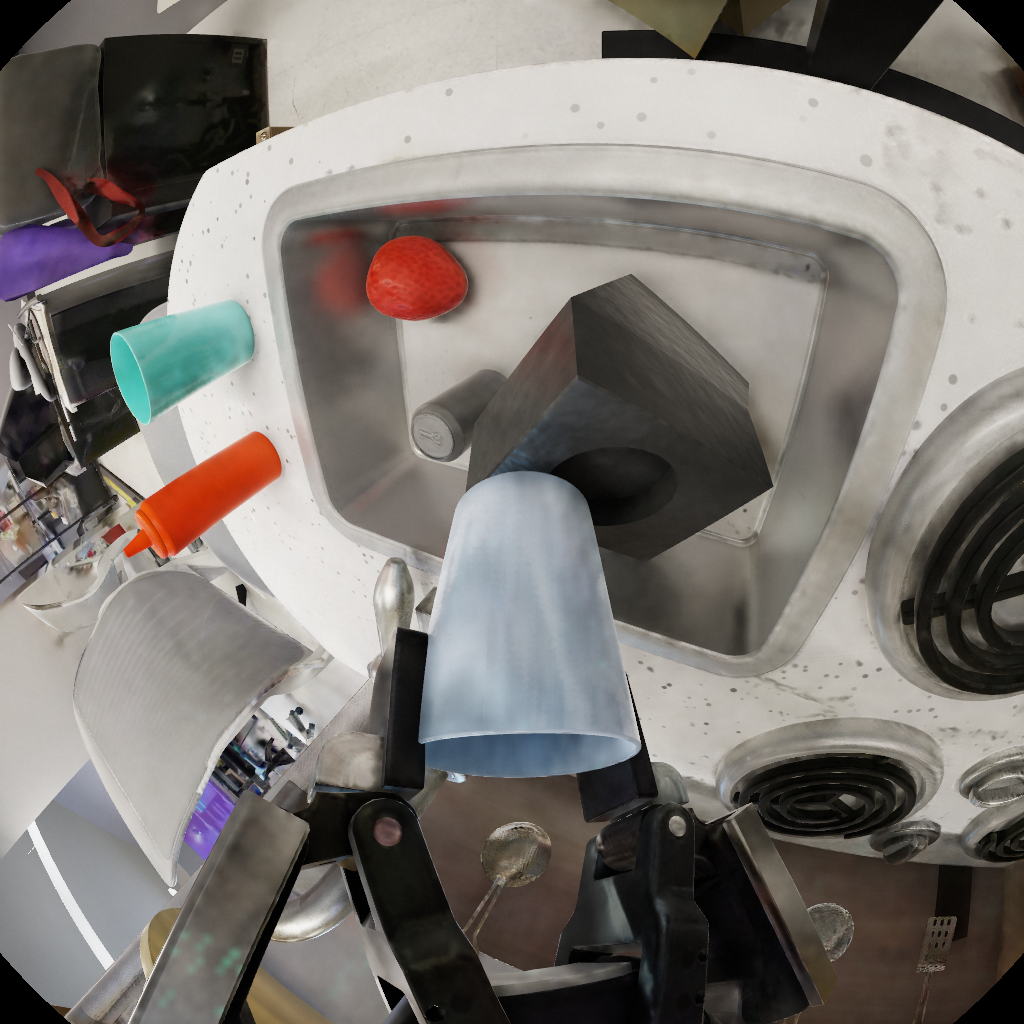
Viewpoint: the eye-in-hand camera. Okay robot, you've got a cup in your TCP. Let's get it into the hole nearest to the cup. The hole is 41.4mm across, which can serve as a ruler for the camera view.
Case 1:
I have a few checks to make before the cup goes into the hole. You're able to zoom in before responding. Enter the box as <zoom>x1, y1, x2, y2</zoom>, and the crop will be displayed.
<zoom>240, 360, 750, 870</zoom>
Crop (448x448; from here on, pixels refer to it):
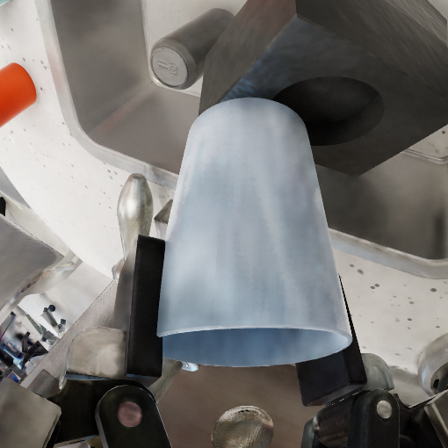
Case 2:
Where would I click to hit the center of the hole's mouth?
(325, 115)
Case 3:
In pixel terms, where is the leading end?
(247, 139)
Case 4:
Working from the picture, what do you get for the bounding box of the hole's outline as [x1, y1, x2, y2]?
[266, 76, 384, 145]
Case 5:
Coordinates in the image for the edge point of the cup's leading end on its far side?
(253, 174)
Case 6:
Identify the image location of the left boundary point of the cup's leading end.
(189, 144)
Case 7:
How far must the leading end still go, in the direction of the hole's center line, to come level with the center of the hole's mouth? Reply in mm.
13.1 mm
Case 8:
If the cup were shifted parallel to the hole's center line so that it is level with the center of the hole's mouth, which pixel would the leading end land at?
(249, 105)
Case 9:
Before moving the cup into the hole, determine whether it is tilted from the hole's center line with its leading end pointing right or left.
Left
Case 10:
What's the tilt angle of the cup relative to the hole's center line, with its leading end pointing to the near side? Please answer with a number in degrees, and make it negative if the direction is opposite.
-10
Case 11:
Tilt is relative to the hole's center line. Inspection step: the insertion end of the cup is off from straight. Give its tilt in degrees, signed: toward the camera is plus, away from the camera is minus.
-10°
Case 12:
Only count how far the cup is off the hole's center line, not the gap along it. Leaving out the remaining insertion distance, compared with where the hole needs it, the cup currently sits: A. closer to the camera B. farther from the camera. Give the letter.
A
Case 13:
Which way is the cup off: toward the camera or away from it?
Toward the camera, 6.5 mm.
